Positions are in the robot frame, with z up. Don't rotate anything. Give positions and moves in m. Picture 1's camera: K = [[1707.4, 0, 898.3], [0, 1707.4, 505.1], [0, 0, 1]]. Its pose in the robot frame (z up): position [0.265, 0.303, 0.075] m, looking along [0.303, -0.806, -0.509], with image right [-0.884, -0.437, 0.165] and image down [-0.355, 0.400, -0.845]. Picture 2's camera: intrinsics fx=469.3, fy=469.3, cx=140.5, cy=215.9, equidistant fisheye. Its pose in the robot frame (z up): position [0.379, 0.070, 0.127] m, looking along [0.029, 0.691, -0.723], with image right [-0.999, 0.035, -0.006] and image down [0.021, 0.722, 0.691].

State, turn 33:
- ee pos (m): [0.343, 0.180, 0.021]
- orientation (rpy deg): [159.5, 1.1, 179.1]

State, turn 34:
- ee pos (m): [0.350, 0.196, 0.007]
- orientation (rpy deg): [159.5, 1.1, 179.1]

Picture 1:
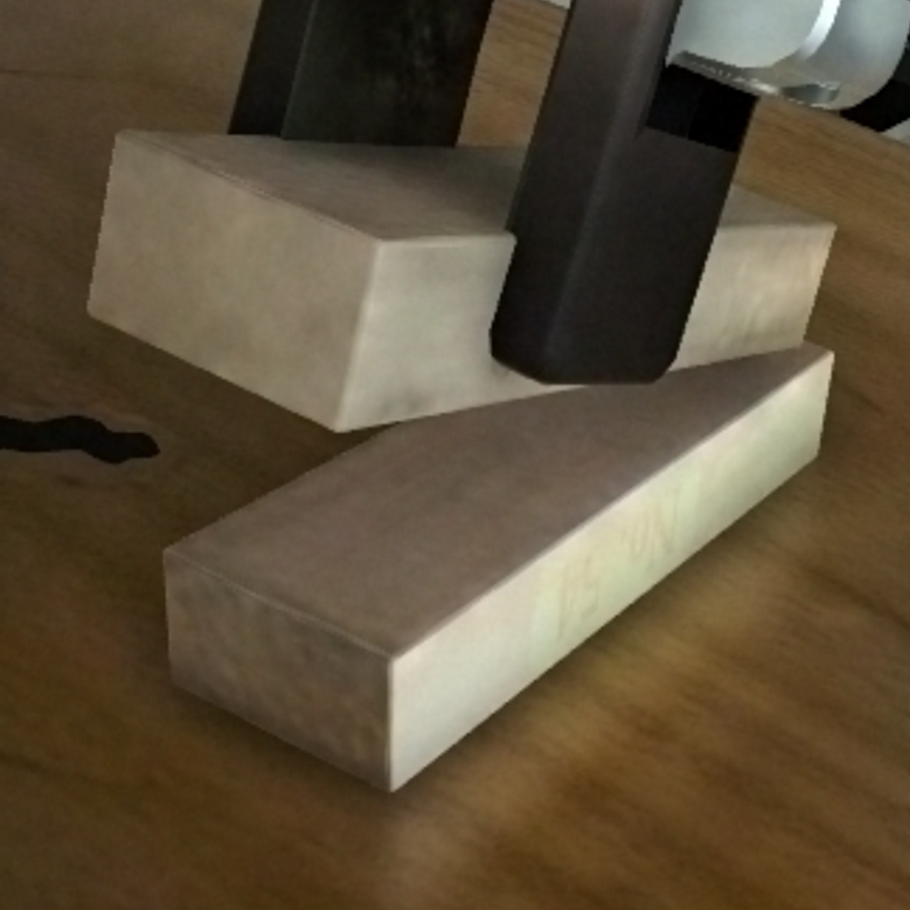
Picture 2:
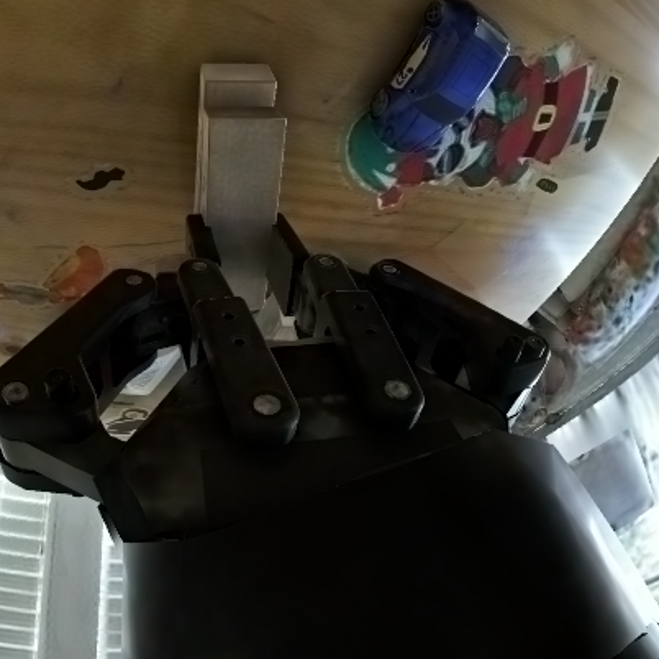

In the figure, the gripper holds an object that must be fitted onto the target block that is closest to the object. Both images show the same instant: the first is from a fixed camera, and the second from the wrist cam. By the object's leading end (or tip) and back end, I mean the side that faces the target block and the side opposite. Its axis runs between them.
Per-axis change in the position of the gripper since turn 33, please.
[0.007, 0.016, -0.014]
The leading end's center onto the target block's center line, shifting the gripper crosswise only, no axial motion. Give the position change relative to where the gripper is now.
[-0.001, -0.006, 0.000]
